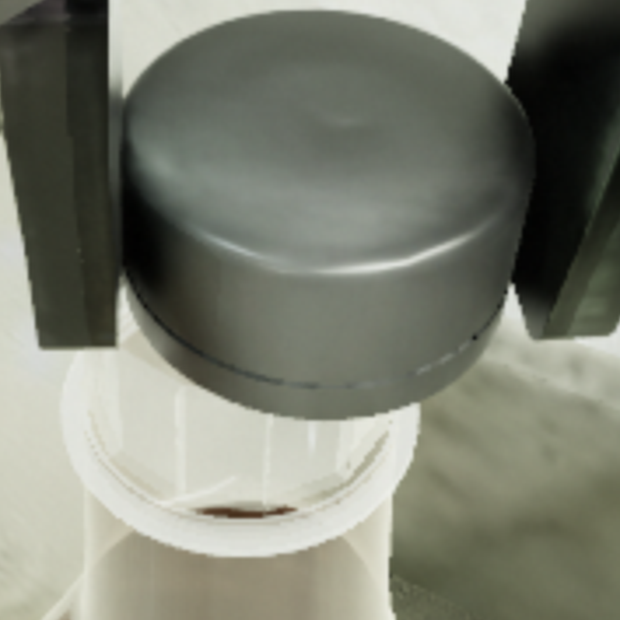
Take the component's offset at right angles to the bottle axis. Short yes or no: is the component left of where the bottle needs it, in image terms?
No
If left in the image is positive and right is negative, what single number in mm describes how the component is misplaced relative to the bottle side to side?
-7 mm
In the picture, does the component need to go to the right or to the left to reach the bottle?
It needs to go to the left.
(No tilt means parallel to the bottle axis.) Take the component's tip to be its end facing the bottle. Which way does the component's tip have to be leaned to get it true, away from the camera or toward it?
Toward
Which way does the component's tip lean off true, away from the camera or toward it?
Away
